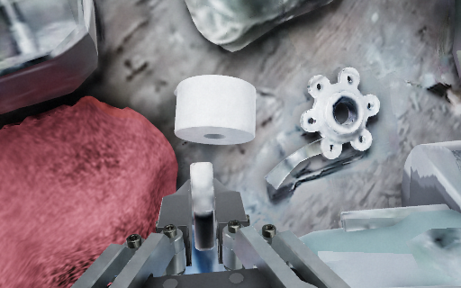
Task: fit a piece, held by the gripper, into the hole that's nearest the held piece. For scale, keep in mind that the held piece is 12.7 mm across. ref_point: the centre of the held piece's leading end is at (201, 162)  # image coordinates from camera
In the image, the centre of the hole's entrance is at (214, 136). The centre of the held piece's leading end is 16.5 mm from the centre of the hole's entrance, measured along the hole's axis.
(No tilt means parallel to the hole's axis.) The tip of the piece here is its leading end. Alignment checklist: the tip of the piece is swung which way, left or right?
left
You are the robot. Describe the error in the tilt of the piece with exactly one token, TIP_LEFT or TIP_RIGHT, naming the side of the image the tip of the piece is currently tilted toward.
TIP_LEFT
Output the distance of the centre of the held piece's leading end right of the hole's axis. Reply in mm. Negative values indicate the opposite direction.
-7
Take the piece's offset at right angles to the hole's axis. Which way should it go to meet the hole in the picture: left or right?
Right
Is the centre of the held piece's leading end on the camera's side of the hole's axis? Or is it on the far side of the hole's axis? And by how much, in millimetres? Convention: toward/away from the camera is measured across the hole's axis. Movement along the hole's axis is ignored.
Hard to tell from this view: somewhere between 12 mm to the camera's side and 0 mm. I'd look again from closer, or from another side.
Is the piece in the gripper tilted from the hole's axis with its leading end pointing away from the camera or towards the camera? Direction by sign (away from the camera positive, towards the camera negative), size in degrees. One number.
-8
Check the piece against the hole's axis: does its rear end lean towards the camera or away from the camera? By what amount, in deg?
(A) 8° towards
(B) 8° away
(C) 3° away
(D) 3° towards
B
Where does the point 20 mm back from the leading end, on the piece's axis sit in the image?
(202, 197)
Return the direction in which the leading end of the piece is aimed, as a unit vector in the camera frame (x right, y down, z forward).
[-0.05, -1.00, 0.07]
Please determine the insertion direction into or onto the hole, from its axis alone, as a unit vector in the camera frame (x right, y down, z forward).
[0.04, -0.98, 0.21]
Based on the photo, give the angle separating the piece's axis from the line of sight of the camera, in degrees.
89
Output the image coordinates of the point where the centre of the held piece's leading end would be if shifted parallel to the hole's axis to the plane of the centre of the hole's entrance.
(202, 134)
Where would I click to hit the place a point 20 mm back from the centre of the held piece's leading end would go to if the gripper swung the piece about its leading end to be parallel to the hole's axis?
(199, 197)
